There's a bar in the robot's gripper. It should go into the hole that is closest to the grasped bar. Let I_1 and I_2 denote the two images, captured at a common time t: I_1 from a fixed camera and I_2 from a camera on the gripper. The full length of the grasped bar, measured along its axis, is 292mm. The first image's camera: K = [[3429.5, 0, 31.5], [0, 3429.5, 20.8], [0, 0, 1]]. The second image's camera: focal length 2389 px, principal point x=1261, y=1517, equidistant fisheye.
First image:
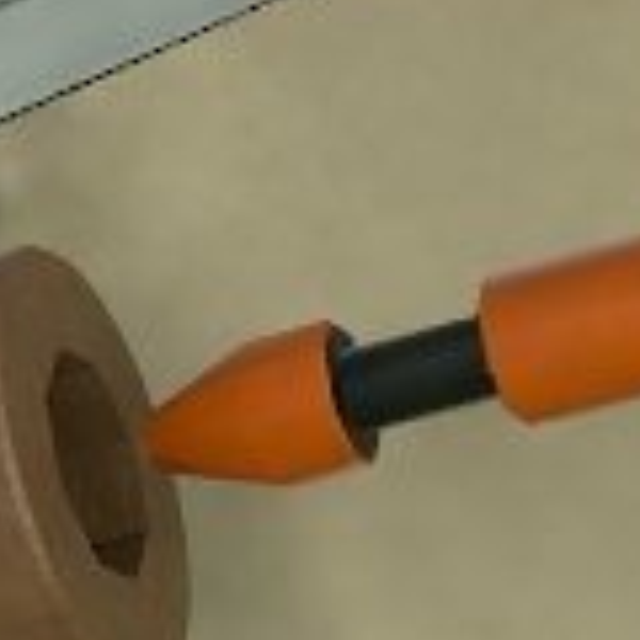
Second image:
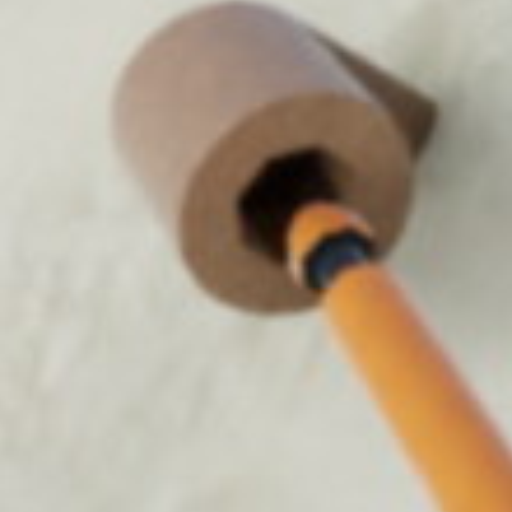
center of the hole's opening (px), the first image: x=98, y=463
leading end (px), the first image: x=152, y=444
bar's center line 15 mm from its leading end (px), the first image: x=368, y=388
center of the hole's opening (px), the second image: x=298, y=206
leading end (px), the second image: x=309, y=217
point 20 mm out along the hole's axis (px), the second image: x=347, y=269
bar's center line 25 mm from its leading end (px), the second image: x=364, y=303
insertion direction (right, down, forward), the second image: [-0.56, -0.74, 0.38]
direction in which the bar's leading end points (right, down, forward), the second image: [-0.52, -0.76, 0.40]
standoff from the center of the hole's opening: 4 mm
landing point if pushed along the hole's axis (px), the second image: x=300, y=205
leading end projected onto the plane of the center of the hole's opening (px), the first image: x=98, y=460
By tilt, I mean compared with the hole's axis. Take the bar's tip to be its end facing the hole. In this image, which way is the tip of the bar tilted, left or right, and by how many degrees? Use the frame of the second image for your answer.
Right, 3 degrees
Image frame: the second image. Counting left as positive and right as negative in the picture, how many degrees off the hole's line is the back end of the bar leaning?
3°
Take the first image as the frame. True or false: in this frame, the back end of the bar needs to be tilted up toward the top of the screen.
True
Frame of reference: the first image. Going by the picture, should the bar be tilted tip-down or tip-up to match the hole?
tip-down
